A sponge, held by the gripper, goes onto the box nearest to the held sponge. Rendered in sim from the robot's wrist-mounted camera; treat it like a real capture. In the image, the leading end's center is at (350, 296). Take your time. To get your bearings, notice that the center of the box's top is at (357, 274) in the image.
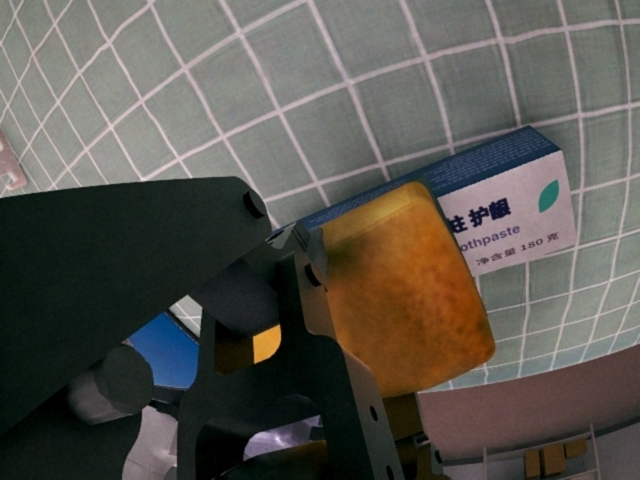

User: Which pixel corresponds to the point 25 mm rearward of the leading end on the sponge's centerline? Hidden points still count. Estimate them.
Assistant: (338, 335)
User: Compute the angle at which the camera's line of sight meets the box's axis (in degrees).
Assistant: 45°
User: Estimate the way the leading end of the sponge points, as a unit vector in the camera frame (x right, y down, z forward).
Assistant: [0.25, -0.41, 0.88]
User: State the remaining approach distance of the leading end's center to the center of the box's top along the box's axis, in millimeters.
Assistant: 27 mm
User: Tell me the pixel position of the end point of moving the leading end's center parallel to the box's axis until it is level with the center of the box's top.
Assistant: (357, 253)
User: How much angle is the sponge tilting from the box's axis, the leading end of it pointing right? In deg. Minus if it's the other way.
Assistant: +5
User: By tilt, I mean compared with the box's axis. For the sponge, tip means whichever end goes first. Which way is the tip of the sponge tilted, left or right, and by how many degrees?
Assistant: Right, 5 degrees
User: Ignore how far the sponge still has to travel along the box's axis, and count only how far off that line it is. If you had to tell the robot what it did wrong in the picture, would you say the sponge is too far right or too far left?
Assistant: I'd say it's too far left.
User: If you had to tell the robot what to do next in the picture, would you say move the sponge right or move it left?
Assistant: I'd say move it right.
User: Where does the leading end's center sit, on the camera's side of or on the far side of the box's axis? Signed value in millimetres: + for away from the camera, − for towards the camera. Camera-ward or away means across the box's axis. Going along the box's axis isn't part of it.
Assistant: -14
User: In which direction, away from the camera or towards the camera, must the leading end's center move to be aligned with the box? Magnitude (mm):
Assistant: Away, 14 mm
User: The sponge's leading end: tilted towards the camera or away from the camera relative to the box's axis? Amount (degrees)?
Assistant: Away, 14°
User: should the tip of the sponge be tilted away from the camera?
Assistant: no
